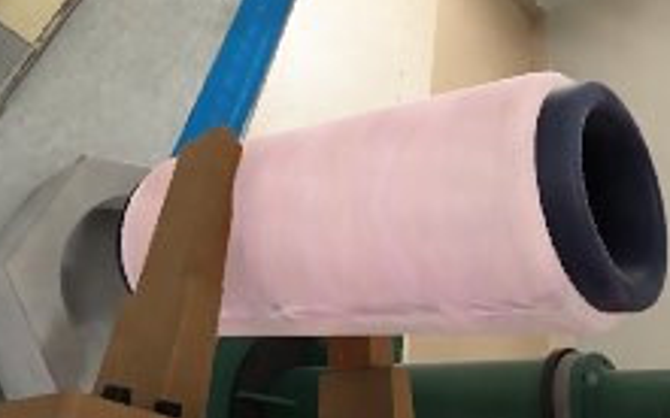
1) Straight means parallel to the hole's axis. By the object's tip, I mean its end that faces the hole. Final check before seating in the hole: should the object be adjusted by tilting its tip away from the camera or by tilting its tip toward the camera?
It should be adjusted by tilting its tip 4° toward the camera.
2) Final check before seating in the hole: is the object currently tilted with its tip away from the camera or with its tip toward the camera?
It is tilted with its tip 4° away from the camera.
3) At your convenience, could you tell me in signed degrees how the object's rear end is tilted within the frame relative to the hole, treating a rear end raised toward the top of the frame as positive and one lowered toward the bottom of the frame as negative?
-6°
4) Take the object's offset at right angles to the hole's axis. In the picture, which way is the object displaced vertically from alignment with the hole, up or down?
Up
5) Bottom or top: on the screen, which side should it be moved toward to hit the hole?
bottom
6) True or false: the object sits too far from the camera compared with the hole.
True
